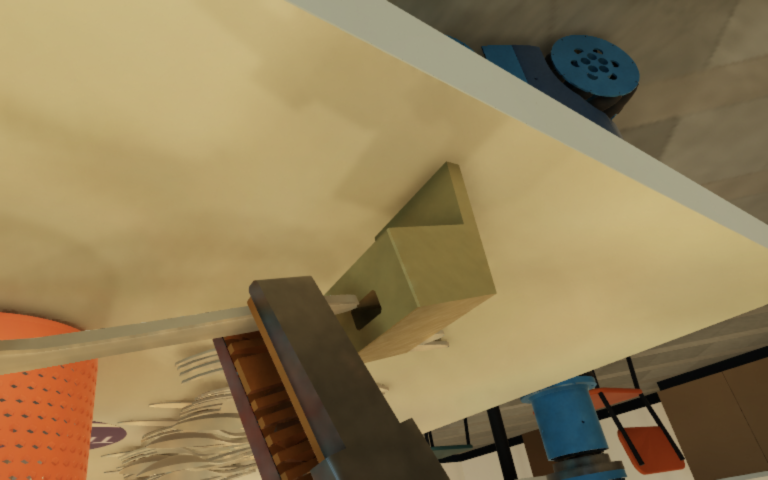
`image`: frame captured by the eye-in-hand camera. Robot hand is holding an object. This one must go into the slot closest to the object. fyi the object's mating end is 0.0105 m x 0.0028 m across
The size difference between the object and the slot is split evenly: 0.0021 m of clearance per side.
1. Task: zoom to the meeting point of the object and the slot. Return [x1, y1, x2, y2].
[310, 260, 410, 360]
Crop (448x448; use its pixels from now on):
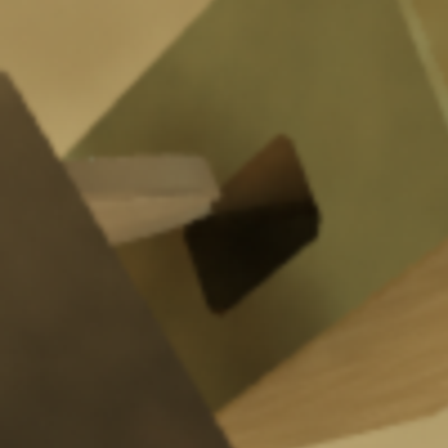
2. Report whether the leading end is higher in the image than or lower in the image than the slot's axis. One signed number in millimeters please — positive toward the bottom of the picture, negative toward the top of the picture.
-2.8
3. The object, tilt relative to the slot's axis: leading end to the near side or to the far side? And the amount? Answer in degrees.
far side, 12 deg
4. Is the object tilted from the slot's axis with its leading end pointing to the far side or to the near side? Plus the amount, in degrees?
far side, 12 deg
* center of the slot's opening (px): [249, 227]
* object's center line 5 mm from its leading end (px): [150, 197]
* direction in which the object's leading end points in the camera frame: [0.66, -0.02, 0.75]
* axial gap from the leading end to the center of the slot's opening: 2.2 mm
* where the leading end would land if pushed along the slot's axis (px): [236, 184]
